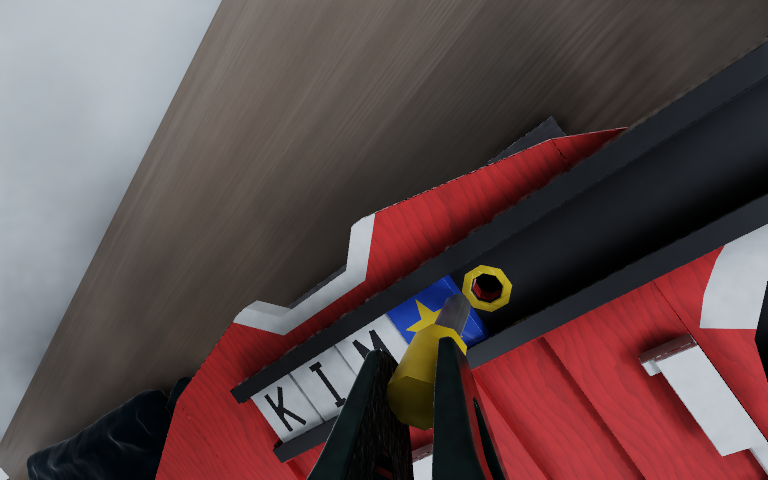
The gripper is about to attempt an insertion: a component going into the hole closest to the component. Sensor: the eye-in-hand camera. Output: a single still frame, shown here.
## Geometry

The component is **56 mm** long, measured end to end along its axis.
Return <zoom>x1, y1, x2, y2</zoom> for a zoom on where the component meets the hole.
<zoom>410, 240, 550, 380</zoom>
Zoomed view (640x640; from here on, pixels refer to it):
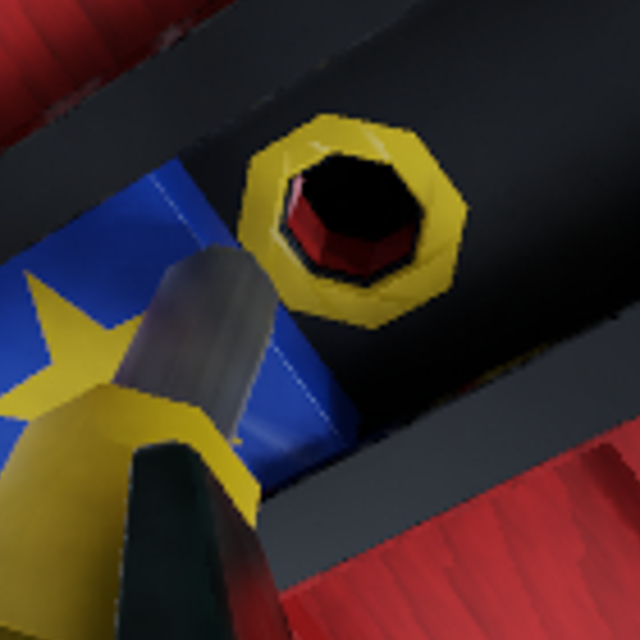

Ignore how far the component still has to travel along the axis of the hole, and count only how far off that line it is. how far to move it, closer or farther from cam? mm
closer, 4.7 mm

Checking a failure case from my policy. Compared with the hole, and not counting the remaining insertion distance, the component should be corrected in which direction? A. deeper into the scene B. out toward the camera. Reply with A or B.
B

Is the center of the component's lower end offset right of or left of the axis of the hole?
left

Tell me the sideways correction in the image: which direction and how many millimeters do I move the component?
Right, 7.2 mm

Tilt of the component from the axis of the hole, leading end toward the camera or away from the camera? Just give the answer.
toward

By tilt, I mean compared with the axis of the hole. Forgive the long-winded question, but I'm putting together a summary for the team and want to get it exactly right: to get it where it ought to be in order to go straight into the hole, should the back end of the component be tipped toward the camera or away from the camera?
Toward
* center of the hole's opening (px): x=349, y=222
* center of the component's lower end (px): x=227, y=284
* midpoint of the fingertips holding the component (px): x=31, y=513
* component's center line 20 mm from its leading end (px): x=170, y=414
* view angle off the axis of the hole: 21.4 deg
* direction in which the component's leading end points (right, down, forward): [0.36, -0.34, 0.87]
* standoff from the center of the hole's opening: 11.2 mm
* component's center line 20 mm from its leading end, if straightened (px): x=177, y=388
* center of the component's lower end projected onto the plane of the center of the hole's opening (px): x=249, y=235
